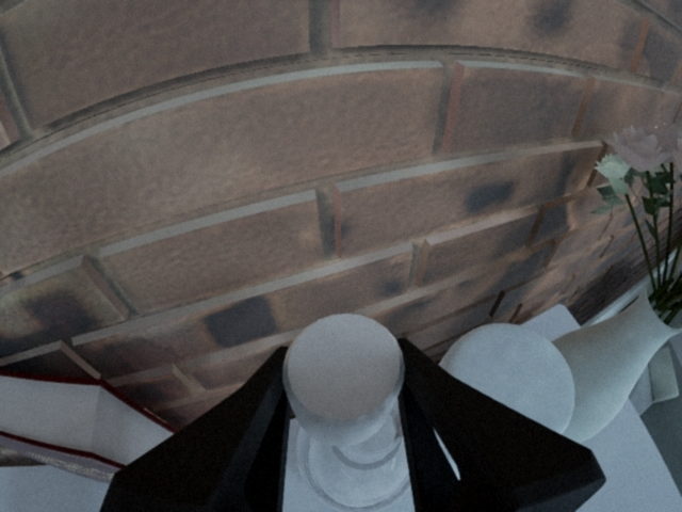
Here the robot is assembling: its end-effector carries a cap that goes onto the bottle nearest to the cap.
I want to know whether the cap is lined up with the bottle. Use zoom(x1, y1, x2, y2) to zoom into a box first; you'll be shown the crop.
zoom(200, 282, 430, 512)
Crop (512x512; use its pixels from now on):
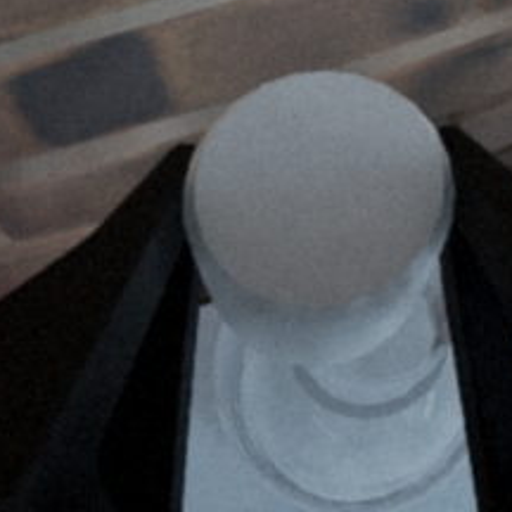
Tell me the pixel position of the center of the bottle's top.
(375, 307)
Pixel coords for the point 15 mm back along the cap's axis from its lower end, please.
(317, 222)
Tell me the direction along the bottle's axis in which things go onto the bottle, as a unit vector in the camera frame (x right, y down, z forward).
[0.01, 0.68, 0.74]
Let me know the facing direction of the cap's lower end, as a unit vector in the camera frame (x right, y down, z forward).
[0.00, 0.67, 0.74]
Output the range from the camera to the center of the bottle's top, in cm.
15.3 cm
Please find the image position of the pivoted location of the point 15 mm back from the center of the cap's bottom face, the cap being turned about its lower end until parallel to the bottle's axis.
(316, 221)
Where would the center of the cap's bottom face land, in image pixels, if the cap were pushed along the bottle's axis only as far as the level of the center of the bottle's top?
(318, 300)
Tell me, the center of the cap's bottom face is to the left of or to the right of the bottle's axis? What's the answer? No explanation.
Left
